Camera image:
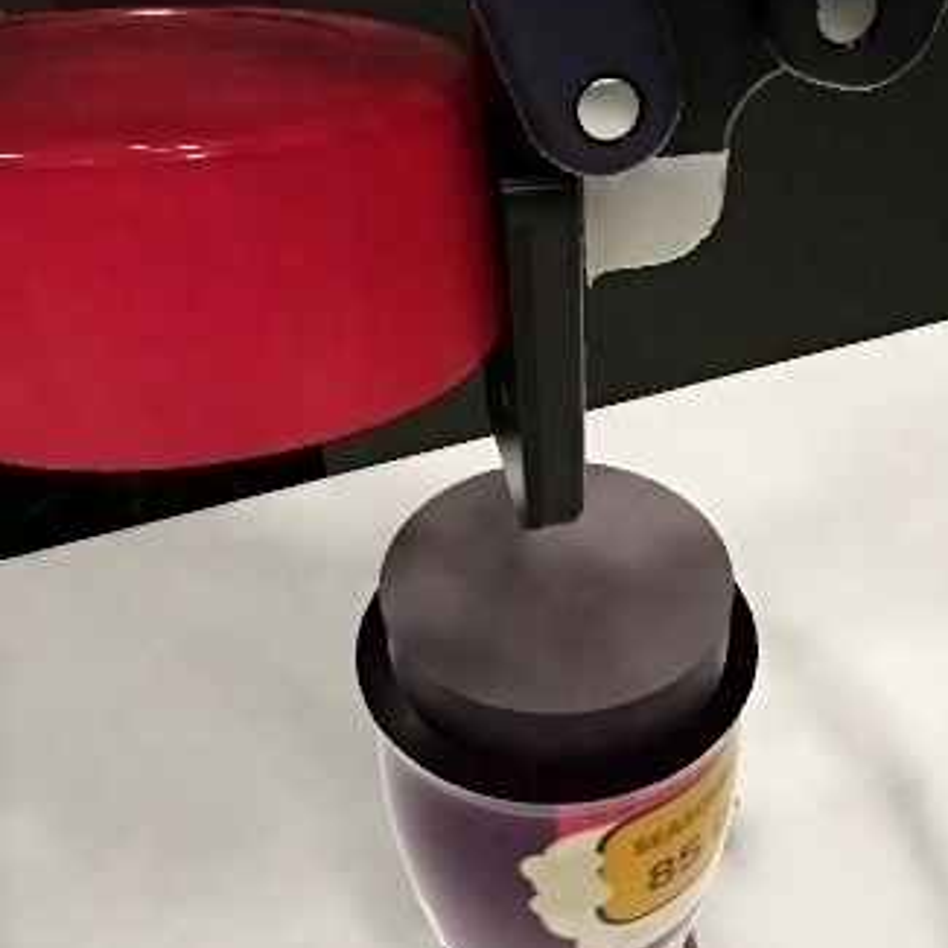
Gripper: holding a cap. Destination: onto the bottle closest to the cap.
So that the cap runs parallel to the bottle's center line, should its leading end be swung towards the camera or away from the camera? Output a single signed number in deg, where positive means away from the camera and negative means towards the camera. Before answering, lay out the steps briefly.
If it were straight, the cap would be seen about 57° from end-on
It's seen about 68° from end-on
Its upper end leans 68 - 57 = 11° away from the camera, so its leading end points towards the camera
Final answer: 11
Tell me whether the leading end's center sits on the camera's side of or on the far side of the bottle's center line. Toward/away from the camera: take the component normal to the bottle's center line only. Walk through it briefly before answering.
Leading end at [212, 330], bottle at [560, 574]
Gap along the axis ≈ 38.9 mm
Pushed straight on, it lands at [295, 628]
Its miss has a component of 18.8 px towards the camera
Scale that way ≈ 6.26 px/mm
Offset = 18.8 / 6.26 = 3.0 mm
Final answer: camera's side
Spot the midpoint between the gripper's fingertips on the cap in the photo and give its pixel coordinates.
[267, 529]
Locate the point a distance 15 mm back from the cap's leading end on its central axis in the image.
[166, 151]
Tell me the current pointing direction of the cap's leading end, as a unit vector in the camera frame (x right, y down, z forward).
[-0.04, 0.80, 0.60]
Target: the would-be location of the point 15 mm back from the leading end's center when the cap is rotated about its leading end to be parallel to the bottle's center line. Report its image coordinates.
[166, 165]
